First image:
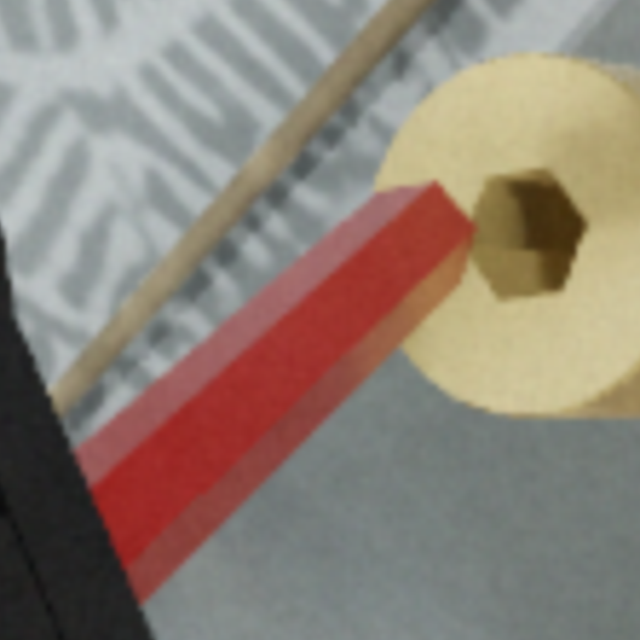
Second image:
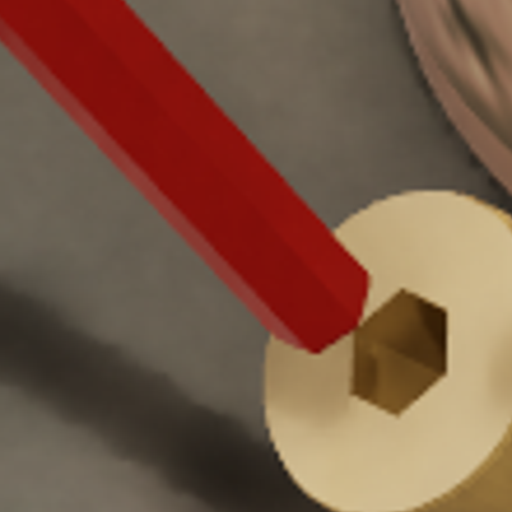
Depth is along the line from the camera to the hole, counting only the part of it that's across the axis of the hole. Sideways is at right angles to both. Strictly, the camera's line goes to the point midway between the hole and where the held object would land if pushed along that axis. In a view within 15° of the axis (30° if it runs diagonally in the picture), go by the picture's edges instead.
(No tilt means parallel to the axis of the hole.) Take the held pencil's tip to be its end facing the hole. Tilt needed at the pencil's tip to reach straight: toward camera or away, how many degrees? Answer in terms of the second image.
Away, 11.4°
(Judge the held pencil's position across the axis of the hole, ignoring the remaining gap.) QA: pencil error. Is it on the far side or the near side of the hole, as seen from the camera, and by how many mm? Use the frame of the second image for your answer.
Near side, 1.8 mm
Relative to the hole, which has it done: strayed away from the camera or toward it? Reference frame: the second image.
toward
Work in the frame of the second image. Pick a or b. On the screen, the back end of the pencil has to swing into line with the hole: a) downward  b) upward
a
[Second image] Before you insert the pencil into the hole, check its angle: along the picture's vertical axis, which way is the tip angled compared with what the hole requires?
Down
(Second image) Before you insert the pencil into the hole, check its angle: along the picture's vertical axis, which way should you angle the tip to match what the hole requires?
Up
